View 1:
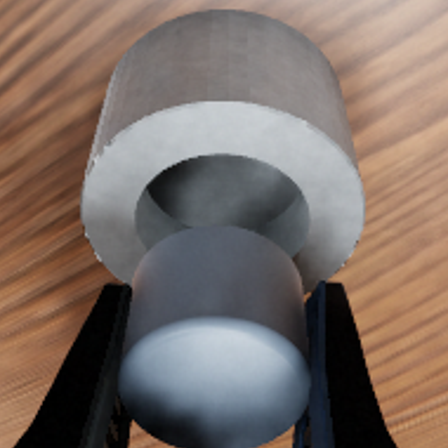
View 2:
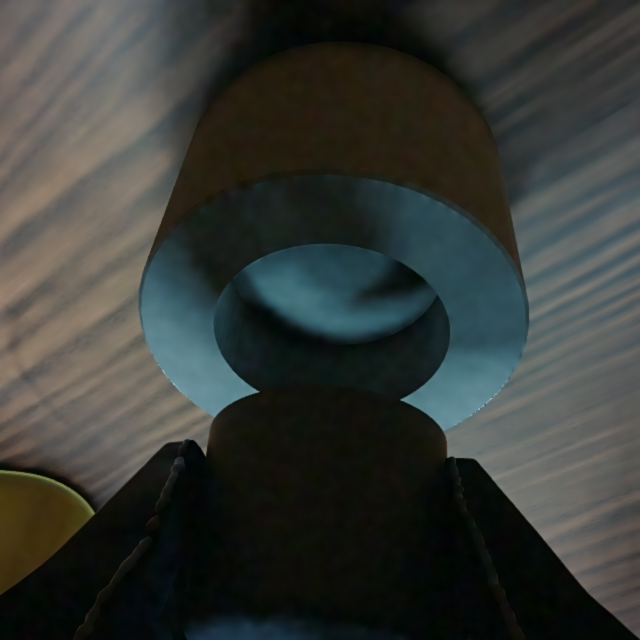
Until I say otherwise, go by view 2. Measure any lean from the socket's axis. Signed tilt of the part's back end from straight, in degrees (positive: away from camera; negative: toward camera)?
+10°
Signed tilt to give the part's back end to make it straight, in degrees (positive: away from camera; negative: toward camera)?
-10°
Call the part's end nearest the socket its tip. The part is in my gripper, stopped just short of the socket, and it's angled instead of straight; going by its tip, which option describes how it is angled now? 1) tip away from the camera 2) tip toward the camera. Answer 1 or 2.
2
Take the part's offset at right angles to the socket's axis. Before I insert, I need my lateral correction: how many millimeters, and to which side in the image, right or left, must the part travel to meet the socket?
0.7 mm, left
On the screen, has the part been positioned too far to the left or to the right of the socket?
It has been positioned too far to the right.
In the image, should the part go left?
Yes
